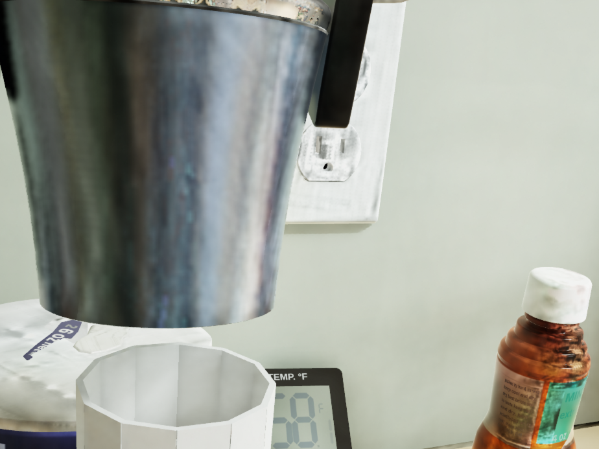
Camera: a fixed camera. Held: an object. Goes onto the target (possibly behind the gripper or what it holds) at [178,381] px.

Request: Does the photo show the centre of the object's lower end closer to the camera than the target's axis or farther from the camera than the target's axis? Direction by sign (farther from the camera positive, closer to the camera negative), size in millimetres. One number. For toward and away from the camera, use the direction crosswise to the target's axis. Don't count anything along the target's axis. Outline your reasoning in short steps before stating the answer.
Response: Leading end at x=160, y=301, target at x=178, y=381
Gap along the axis ≈ 17.5 mm
Pushed straight on, it lands at x=158, y=376
Its miss has a component of 5.0 px farther from the camera
Scale that way ≈ 2.07 px/mm
Offset = 5.0 / 2.07 = 2.4 mm
Answer: 2.4

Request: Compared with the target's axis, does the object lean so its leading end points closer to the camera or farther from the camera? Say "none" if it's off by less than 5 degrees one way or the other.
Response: Closer

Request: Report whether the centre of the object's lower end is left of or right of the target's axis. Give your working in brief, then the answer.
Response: Leading end at x=160, y=301, target at x=178, y=381
Gap along the axis ≈ 17.5 mm
Pushed straight on, it lands at x=158, y=376
Its miss has a component of 20.0 px left
Scale that way ≈ 4.76 px/mm
Offset = 20.0 / 4.76 = 4.2 mm
Answer: Left

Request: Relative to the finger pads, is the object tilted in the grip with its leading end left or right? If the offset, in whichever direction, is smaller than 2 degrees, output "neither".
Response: neither
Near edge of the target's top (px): x=177, y=430
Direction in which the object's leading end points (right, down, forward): [-0.06, 0.97, 0.22]
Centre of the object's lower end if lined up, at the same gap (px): x=181, y=306
